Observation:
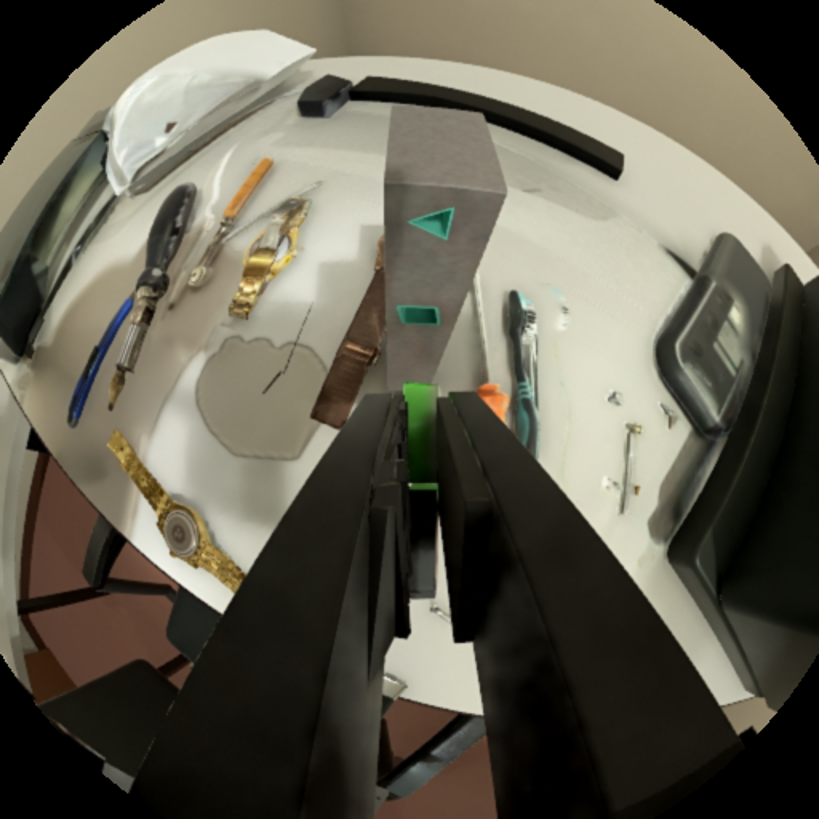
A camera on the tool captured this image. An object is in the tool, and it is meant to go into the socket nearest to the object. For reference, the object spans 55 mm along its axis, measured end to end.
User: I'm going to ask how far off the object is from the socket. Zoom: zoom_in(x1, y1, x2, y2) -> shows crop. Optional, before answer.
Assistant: zoom_in(210, 120, 600, 510)
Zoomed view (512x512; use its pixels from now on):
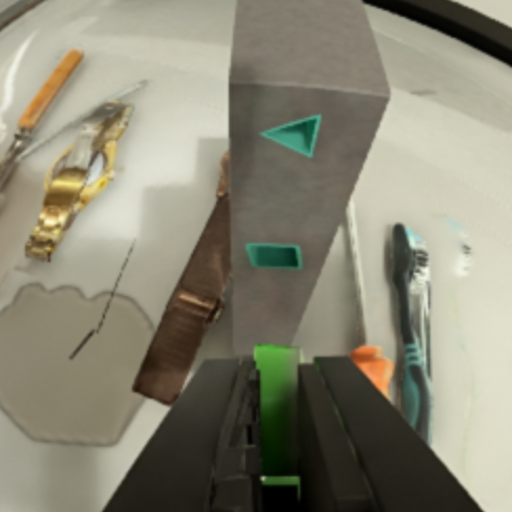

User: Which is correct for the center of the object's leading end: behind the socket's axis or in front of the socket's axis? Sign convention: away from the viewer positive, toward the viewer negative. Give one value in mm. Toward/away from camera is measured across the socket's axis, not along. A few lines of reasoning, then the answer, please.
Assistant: Leading end at (280, 347), socket at (275, 256)
Gap along the axis ≈ 24.2 mm
Pushed straight in, it lands at (279, 241)
Its miss has a component of 15.0 px toward the viewer
Scale that way ≈ 2.17 px/mm
Offset = 15.0 / 2.17 = 6.9 mm
Final answer: -6.9

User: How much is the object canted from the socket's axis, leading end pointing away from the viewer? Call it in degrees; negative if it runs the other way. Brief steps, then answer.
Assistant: If it were straight, the object would be seen about 73° from end-on
It's seen about 73° from end-on
Its back end leans 73 - 73 = 0°
Final answer: 0

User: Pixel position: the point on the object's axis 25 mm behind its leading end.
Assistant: (279, 474)

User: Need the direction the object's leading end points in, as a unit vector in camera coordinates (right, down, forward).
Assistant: [0.01, -0.98, 0.22]
